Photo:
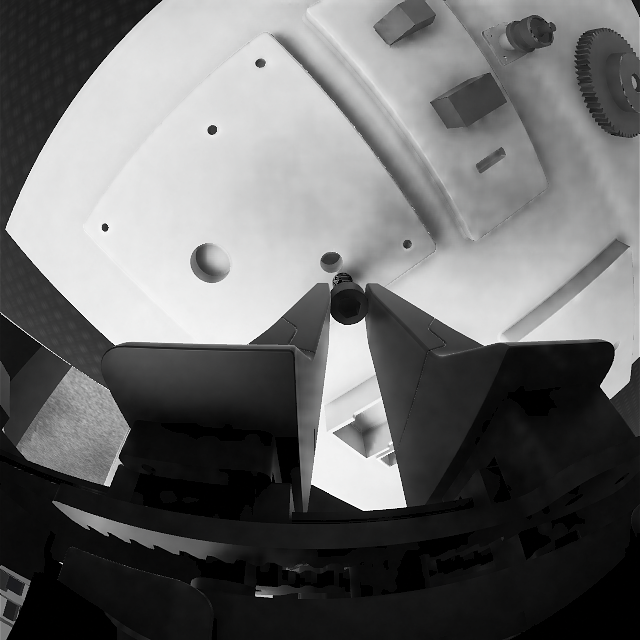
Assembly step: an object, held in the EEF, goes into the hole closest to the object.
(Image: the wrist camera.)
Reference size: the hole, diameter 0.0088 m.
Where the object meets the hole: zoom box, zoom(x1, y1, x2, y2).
zoom(280, 230, 380, 330)
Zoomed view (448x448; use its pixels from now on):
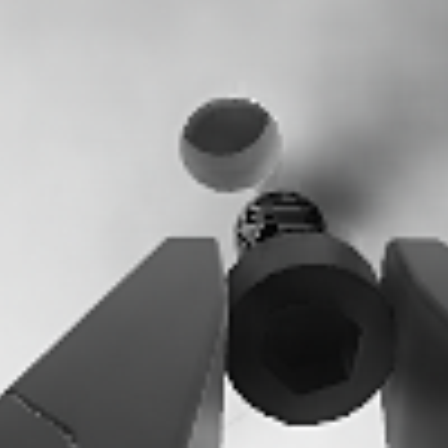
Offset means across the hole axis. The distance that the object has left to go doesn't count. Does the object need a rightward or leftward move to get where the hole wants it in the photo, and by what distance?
Leftward, 2.0 mm
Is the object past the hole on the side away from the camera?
Yes
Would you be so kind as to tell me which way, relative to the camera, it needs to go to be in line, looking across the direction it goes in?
Toward the camera
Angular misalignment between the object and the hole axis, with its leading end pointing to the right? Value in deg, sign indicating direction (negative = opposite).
+1
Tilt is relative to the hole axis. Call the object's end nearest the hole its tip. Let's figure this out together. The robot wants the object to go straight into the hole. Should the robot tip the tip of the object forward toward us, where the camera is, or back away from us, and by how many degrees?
Forward toward us, 7 degrees.
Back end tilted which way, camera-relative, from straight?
Toward the camera.
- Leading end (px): (279, 232)
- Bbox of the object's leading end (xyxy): [233, 188, 324, 276]
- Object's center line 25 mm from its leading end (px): (306, 332)
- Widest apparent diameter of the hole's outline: 100 px
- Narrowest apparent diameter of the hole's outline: 93 px
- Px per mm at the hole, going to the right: 11.2
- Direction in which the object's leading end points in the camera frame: [-0.02, -0.41, 0.91]
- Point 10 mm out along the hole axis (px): (242, 186)
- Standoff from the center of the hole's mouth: 1.8 mm
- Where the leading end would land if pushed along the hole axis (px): (276, 224)
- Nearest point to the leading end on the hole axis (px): (233, 152)
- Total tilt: 7°
